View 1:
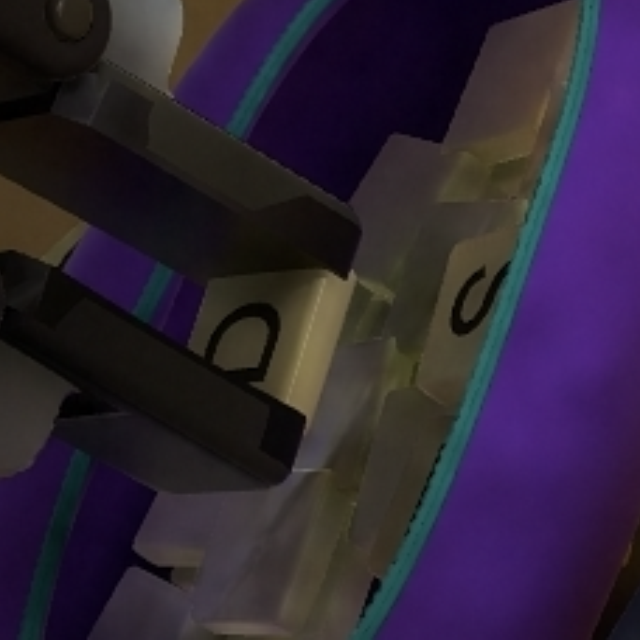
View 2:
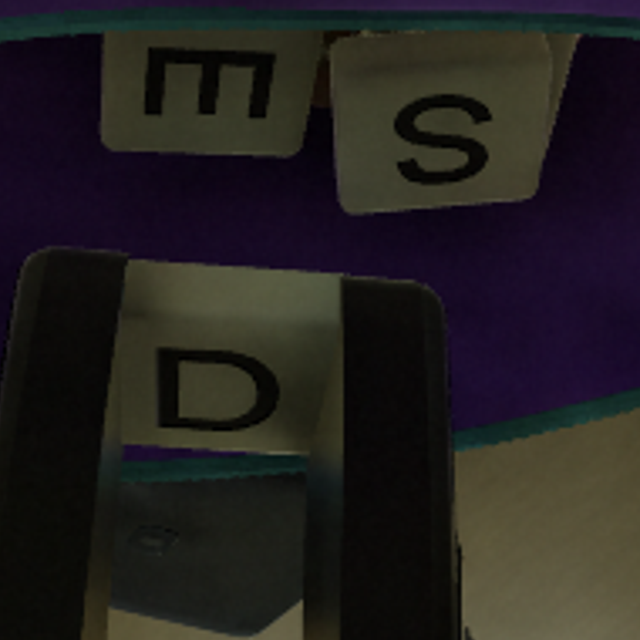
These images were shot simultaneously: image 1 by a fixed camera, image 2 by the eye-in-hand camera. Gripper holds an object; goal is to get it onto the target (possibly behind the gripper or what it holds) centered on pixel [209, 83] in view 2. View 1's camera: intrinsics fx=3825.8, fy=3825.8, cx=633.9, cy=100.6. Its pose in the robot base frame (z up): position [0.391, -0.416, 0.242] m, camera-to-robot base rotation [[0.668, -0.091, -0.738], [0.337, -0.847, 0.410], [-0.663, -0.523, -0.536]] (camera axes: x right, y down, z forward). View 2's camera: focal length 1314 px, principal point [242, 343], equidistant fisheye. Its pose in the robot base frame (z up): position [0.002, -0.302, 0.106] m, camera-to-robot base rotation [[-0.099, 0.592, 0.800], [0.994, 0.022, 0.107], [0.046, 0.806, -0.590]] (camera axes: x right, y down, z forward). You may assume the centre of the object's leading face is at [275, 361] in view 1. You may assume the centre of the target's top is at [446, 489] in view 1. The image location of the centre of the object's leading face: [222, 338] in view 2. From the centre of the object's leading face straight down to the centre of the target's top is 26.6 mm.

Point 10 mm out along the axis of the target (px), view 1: [380, 443]
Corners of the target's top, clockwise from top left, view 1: [422, 412], [537, 406], [472, 570], [357, 571]
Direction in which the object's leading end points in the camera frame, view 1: [0.66, 0.46, 0.60]
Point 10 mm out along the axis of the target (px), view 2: [212, 165]
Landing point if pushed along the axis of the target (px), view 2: [212, 96]
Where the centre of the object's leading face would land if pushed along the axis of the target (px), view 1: [457, 486]

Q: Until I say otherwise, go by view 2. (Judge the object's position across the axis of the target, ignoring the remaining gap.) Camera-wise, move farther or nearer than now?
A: Nearer

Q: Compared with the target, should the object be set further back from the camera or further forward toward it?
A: Further forward

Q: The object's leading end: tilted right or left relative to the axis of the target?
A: Right

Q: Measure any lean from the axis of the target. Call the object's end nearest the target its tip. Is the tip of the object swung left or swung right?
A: It's swung right.

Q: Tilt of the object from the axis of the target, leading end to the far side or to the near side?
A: Near side

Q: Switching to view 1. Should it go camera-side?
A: No.

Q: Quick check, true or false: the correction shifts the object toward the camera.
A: False
